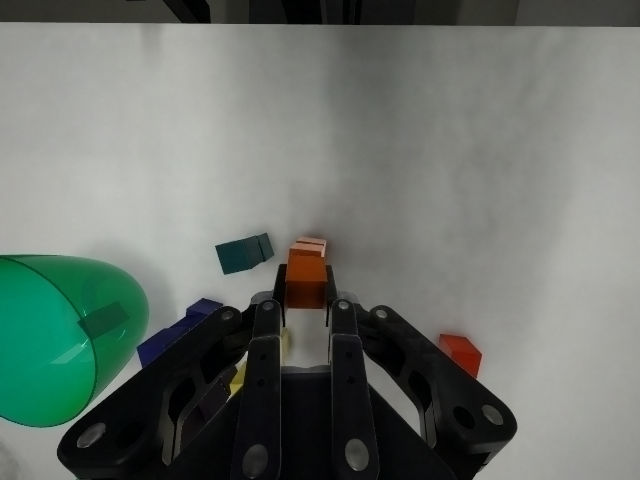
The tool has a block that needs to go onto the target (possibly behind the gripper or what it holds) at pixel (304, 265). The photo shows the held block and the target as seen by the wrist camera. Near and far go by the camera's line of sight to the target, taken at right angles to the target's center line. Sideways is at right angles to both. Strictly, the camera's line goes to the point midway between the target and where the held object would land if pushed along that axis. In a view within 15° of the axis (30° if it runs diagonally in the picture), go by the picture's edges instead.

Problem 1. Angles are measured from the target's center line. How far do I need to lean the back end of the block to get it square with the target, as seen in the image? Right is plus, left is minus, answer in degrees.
-19°
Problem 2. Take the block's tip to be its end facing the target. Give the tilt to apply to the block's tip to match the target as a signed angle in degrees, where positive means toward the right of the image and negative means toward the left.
+19°
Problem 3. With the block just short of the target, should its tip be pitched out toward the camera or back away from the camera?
Back away from the camera
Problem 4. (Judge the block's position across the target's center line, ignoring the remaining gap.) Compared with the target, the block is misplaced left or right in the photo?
Right
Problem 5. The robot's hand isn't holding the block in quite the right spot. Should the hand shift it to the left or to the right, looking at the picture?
It should shift it to the left.
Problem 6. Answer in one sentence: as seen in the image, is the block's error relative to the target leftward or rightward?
Its error is rightward.
